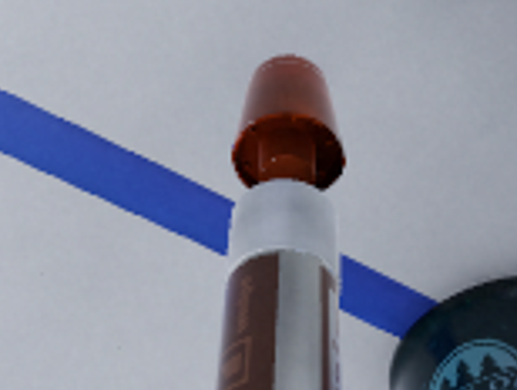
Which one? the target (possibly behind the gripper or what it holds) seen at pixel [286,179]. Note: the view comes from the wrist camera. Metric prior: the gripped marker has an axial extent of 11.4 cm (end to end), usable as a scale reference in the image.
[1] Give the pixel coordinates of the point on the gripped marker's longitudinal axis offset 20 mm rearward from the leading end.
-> [281, 307]
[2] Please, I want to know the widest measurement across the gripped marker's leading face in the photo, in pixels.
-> 107
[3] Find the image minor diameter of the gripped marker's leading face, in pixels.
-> 82
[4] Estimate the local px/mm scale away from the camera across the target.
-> 5.0
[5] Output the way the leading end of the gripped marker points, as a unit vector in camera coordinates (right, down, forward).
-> [0.04, -0.70, 0.71]
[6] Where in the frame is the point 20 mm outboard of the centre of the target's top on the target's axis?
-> [285, 262]
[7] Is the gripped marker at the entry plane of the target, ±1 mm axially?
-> yes
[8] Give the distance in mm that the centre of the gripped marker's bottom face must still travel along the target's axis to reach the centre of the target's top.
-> 0.7 mm
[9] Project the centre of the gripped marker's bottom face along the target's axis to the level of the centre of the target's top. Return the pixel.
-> [284, 218]
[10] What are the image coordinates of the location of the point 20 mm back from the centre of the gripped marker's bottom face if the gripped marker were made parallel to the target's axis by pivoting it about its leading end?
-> [283, 306]
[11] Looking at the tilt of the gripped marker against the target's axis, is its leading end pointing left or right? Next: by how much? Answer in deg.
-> 0.7° right
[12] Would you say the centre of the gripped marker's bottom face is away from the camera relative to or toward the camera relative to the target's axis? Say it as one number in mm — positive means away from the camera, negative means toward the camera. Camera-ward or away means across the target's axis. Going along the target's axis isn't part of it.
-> +8.2
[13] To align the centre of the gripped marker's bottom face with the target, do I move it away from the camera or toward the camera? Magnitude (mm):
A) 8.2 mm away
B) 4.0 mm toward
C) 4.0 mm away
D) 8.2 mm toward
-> D
